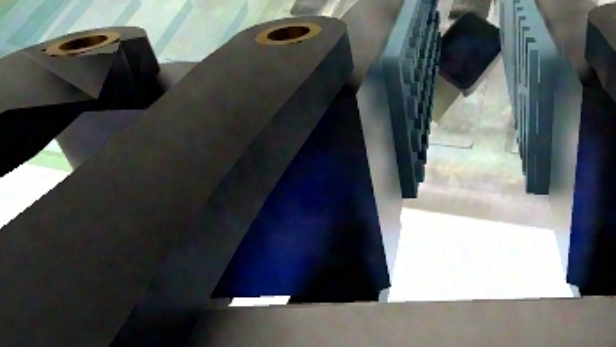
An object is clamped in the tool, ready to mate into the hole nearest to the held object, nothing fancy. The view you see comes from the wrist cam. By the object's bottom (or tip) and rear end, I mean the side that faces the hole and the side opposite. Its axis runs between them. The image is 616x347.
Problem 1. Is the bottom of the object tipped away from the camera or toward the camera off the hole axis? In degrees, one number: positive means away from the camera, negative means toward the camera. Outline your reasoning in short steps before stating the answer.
If it were straight, the object would be seen about 38° from end-on
It's seen about 23° from end-on
Its rear end leans 38 - 23 = 15° toward the camera, so its bottom points away from the camera
=> +15
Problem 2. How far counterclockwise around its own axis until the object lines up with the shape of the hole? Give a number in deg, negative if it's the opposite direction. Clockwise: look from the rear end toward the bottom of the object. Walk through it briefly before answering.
Across its bottom, its midline runs from (420, 116) to (489, 33)
Matched to the hole, that would run from (445, 126) to (465, 24)
So it's rolled about 28° clockwise
=> +28
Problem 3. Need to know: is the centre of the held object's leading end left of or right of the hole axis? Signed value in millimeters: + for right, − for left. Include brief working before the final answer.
Bottom at (455, 73), hole at (450, 87)
Gap along the axis ≈ 6.0 mm
Pushed straight in, it lands at (459, 86)
Its miss has a component of 9.2 px right
Scale that way ≈ 3.68 px/mm
Offset = 9.2 / 3.68 = 2.5 mm
=> +2.5
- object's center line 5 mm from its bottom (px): (454, 65)
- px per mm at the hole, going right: 3.7
